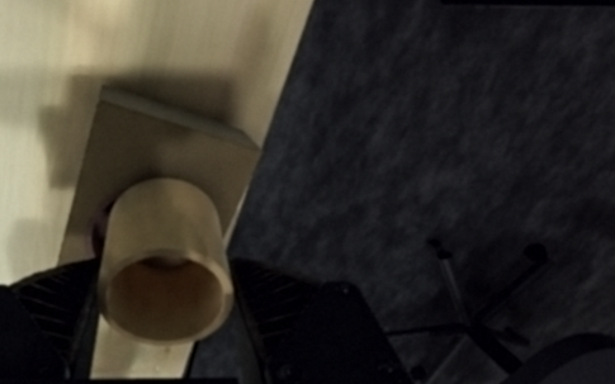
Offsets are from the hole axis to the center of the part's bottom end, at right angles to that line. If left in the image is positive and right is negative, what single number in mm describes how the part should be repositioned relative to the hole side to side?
+11.4 mm
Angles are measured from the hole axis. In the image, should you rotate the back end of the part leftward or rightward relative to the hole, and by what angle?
Rightward, 6°
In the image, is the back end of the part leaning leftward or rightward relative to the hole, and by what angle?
Leftward, 6°
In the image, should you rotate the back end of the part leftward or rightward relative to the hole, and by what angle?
Rightward, 6°
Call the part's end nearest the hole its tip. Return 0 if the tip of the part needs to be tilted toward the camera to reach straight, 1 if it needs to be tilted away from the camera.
1
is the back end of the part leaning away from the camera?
yes
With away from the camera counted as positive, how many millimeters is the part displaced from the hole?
-10.4 mm
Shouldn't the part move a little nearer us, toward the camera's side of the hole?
No
